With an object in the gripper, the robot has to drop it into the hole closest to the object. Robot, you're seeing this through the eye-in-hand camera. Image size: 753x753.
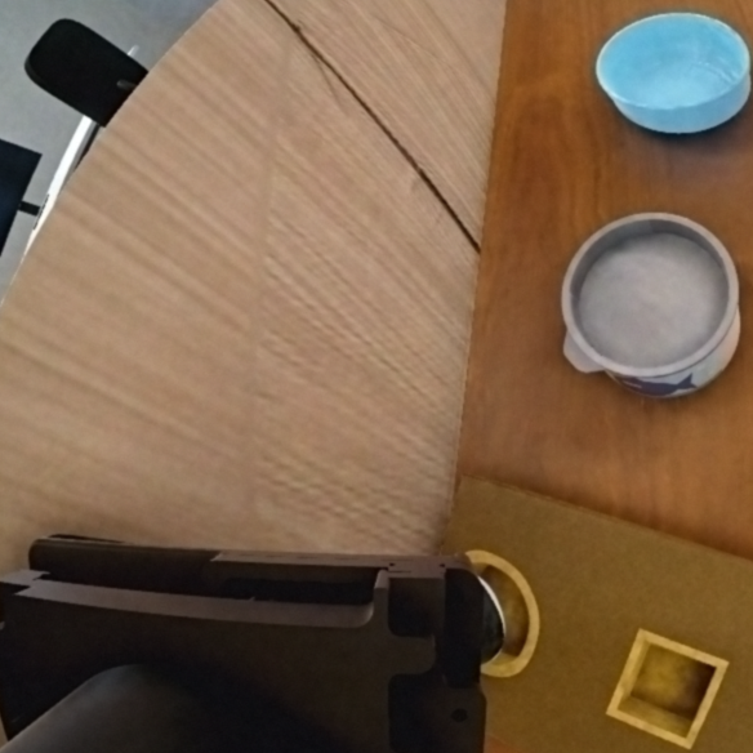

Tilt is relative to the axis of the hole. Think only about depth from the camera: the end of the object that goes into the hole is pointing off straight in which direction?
Toward the camera
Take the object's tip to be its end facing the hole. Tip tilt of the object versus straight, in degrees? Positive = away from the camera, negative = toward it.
-18°
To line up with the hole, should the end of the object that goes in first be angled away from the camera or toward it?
away
